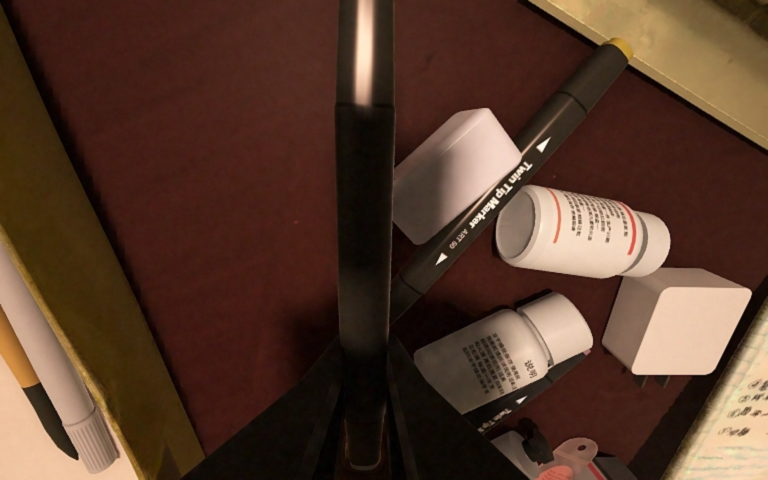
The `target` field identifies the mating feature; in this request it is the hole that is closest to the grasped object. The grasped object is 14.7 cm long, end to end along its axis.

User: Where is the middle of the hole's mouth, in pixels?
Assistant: (363, 450)
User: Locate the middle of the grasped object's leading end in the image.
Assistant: (364, 456)
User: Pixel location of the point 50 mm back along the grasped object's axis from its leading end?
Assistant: (365, 348)
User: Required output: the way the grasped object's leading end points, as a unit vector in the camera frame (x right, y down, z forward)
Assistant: [-0.03, 0.93, 0.36]
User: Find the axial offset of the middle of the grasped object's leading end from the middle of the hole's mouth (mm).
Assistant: 3.0 mm
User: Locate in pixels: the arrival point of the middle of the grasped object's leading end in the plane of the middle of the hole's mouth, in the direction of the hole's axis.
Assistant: (363, 462)
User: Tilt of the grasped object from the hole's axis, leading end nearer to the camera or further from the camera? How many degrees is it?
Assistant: Further, 2°
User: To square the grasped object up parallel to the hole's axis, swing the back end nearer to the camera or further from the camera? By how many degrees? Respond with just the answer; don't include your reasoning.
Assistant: Further, 2°
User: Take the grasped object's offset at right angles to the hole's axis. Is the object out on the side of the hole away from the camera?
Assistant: No
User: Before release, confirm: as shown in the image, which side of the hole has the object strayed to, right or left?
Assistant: Right
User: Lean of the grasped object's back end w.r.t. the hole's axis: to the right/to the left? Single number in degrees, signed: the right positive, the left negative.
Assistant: -5
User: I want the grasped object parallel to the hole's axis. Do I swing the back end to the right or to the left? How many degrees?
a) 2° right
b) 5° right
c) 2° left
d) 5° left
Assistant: b
